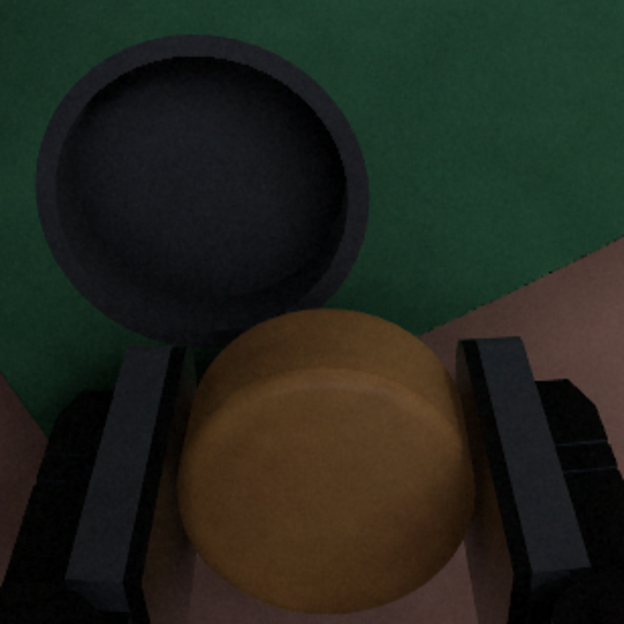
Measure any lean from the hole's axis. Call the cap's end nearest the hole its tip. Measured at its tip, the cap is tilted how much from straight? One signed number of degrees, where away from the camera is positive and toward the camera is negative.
+4.6°

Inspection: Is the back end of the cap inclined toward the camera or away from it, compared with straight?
The back end is inclined 4.6° toward the camera.

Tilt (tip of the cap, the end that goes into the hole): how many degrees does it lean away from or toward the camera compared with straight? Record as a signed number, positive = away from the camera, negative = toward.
4.6°

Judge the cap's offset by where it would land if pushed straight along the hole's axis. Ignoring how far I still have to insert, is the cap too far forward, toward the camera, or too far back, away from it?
It's too far back.

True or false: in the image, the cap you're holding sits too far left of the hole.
False

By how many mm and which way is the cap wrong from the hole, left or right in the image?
17.6 mm right
